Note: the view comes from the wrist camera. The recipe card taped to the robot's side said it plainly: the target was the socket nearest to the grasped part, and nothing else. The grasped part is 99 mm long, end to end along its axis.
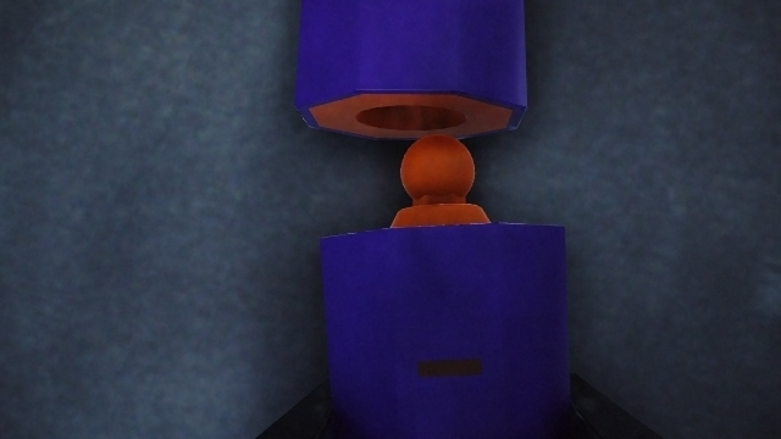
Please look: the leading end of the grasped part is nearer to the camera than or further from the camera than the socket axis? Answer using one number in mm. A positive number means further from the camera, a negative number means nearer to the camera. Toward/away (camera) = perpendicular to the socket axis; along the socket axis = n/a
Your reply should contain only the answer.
-4.1
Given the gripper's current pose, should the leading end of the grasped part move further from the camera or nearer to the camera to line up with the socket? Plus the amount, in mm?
further, 4.1 mm
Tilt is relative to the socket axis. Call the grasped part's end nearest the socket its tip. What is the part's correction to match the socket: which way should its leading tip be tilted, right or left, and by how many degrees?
Right, 4 degrees
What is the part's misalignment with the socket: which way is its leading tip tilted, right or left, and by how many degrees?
Left, 4 degrees
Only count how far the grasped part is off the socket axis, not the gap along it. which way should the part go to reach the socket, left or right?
left
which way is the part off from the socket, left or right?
right
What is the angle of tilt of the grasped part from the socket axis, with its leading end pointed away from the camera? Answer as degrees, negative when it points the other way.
0
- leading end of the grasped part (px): x=435, y=135
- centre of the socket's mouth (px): x=411, y=117
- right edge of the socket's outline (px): x=465, y=118
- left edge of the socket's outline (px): x=356, y=117
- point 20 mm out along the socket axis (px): x=409, y=247
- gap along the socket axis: 3.4 mm
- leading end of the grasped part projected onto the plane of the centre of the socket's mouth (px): x=436, y=112
